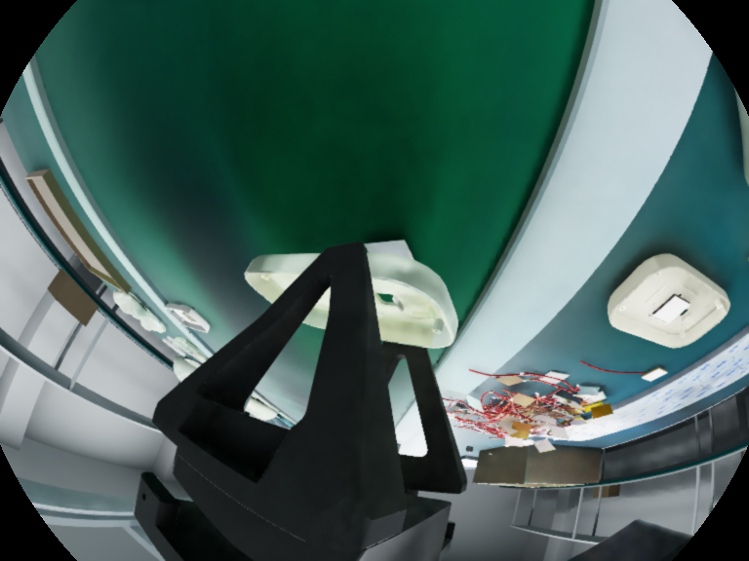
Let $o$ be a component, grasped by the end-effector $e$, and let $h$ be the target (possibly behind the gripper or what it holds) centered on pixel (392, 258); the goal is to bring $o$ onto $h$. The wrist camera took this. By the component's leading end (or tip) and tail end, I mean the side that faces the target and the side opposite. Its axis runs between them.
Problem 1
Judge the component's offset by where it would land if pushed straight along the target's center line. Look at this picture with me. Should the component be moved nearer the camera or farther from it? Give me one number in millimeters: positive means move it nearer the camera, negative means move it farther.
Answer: -2 mm
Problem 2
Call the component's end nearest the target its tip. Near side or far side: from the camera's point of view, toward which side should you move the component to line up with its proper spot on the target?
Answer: Far side
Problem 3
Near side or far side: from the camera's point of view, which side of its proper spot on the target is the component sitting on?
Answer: Near side
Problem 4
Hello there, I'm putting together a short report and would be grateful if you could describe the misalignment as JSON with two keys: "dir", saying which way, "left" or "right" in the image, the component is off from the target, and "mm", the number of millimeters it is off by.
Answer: {"dir": "left", "mm": 15}
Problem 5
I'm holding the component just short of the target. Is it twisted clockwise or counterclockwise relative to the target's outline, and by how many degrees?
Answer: Clockwise, 2 degrees.
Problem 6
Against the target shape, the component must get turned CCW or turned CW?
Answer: CCW
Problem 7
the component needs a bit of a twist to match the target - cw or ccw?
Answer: ccw
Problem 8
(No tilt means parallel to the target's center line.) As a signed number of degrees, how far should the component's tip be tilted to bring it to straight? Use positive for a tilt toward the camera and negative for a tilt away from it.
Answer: -9°
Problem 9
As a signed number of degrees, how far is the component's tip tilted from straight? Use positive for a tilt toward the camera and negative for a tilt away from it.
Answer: +9°
